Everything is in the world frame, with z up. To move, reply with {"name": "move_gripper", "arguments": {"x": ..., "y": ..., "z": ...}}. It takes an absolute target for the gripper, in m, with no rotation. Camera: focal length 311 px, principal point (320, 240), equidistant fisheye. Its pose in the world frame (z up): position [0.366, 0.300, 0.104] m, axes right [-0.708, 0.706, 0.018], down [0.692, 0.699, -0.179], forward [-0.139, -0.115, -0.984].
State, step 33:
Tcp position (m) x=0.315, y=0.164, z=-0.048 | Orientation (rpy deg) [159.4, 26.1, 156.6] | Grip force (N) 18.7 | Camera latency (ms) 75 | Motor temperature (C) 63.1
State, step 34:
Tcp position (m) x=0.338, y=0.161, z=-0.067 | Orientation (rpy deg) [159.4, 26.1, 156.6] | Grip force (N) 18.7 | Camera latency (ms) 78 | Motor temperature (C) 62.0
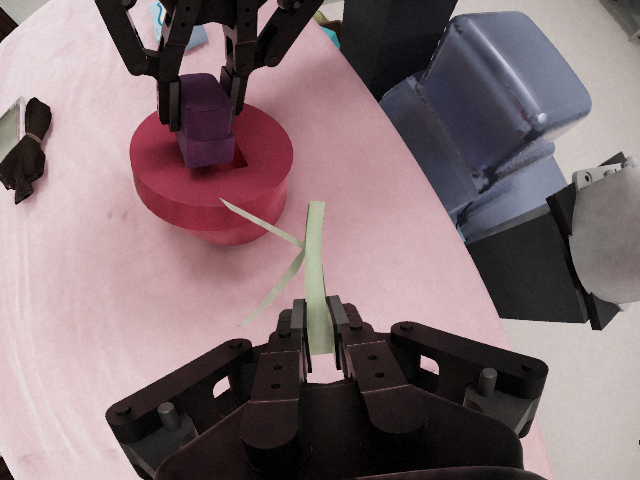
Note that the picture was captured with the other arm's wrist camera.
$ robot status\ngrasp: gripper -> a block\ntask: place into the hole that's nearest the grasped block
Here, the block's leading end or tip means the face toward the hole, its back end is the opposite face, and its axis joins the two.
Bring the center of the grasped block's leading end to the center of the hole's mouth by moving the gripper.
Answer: {"name": "move_gripper", "arguments": {"x": 0.331, "y": 0.162, "z": -0.079}}
